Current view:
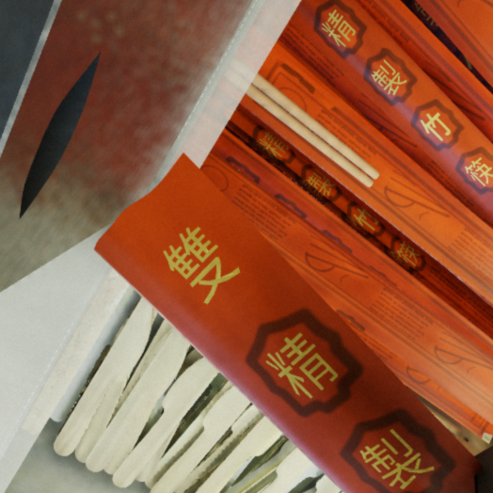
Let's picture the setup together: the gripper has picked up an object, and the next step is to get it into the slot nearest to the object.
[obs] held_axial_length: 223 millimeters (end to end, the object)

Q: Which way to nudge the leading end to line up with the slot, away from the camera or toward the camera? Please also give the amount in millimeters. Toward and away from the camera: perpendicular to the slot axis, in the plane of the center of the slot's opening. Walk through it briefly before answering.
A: Leading end at (133, 201), slot at (56, 141)
Gap along the axis ≈ 10.1 mm
Pushed straight in, it lands at (83, 166)
Its miss has a component of 36.6 px away from the camera
Scale that way ≈ 2.33 px/mm
Offset = 36.6 / 2.33 = 15.7 mm
Answer: toward, 15.7 mm
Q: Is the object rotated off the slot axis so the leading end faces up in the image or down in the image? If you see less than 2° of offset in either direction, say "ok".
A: up
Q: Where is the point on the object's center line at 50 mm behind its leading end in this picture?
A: (324, 393)
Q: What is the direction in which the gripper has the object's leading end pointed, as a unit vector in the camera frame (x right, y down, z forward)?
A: [-0.68, -0.72, -0.17]
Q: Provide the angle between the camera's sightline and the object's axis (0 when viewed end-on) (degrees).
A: 77°
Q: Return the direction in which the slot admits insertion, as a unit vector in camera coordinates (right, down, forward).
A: [-0.80, -0.57, -0.19]
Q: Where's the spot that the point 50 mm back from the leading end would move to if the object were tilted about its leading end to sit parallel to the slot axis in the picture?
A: (355, 355)
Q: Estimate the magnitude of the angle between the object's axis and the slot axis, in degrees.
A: 11°
